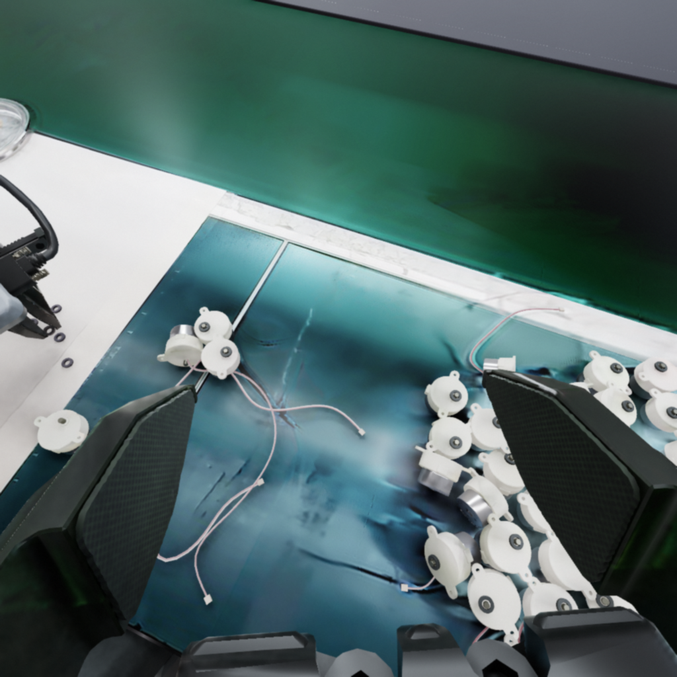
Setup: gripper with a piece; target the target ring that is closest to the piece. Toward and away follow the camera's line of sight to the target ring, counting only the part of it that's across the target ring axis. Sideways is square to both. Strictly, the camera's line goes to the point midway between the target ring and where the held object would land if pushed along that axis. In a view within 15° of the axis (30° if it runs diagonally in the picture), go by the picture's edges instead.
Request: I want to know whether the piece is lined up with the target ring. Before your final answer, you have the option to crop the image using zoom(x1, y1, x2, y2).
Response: zoom(0, 280, 100, 380)
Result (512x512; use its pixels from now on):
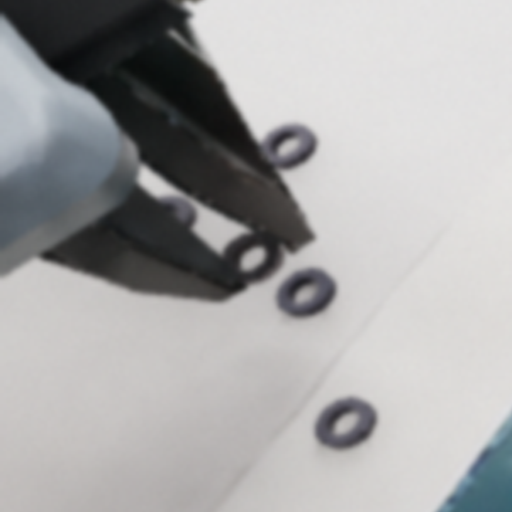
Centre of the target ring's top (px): (302, 290)
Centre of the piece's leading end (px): (256, 260)
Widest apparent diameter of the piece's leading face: 62 px
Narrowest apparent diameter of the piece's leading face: 46 px
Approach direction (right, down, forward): [-0.02, 0.46, 0.89]
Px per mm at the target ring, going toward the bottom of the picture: 6.2
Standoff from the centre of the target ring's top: 11.7 mm
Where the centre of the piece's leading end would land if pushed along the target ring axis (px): (300, 291)
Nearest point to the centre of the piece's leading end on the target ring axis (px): (259, 259)
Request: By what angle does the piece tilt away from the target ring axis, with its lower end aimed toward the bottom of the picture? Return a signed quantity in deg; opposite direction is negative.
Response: -3
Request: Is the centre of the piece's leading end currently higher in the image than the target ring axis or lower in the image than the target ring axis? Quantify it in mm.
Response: Lower, 0.4 mm
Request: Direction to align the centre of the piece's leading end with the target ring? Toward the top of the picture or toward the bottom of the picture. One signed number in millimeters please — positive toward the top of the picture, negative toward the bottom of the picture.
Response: 0.4
